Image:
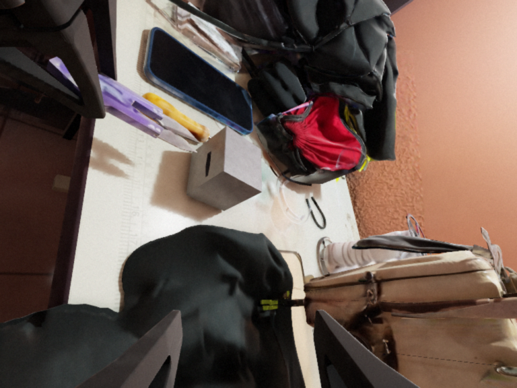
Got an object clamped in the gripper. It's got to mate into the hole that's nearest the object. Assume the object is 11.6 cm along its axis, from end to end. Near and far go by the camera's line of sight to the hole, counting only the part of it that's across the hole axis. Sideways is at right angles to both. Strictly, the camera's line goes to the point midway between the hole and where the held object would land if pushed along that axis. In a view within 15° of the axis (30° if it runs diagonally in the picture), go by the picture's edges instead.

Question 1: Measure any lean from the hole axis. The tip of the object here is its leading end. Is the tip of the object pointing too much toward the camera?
Yes

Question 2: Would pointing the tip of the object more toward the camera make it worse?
Yes

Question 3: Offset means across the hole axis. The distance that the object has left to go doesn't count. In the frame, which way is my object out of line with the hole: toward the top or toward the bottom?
top

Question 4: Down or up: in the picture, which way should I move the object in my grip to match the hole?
down

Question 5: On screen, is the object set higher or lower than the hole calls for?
higher

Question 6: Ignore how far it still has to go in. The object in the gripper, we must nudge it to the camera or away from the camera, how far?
Away from the camera, 13 mm.
